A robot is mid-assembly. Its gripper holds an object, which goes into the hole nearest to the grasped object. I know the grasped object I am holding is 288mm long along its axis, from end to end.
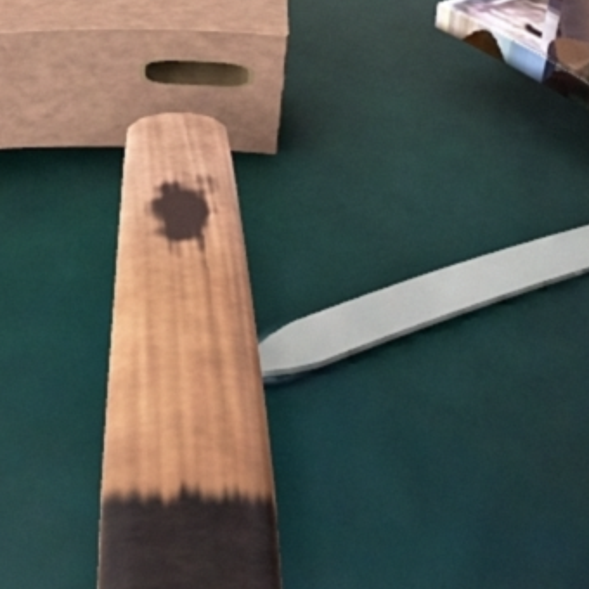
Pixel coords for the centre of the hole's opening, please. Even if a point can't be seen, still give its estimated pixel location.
(196, 73)
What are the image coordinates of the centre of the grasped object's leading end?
(176, 115)
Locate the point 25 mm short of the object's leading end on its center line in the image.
(178, 176)
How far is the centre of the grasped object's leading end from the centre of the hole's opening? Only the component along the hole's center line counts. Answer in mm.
20.8 mm
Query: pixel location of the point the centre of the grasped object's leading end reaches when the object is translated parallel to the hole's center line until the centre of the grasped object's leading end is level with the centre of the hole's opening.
(182, 72)
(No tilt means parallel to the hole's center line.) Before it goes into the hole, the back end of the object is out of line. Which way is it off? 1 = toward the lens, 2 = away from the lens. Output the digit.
1
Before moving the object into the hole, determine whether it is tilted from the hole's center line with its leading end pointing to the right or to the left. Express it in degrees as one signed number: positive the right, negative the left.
-5.2
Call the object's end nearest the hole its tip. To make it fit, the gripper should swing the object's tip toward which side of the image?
Right
